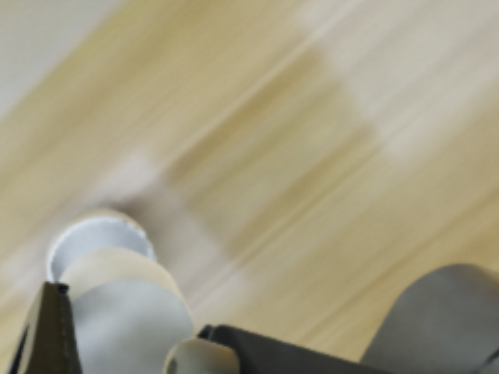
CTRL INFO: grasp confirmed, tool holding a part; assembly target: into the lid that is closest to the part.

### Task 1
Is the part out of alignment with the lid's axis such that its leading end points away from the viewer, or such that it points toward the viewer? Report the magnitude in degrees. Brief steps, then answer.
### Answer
If it were straight, the part would be seen about 23° from end-on
It's seen about 28° from end-on
Its rear end leans 28 - 23 = 5° away from the viewer, so its leading end points toward the viewer
Answer: Toward, 5 degrees
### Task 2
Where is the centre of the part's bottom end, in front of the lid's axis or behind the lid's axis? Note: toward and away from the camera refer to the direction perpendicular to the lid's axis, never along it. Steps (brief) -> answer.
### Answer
Leading end at (109, 297), lid at (102, 270)
Gap along the axis ≈ 27.6 mm
Pushed straight in, it lands at (99, 262)
Its miss has a component of 8.5 px toward the viewer
Scale that way ≈ 3.1 px/mm
Offset = 8.5 / 3.1 = 2.7 mm
Answer: In front
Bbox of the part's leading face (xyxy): [55, 247, 163, 344]
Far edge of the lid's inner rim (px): (116, 315)
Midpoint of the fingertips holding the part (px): (125, 322)
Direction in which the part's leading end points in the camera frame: [-0.17, -0.42, 0.89]
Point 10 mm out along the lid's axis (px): (106, 282)
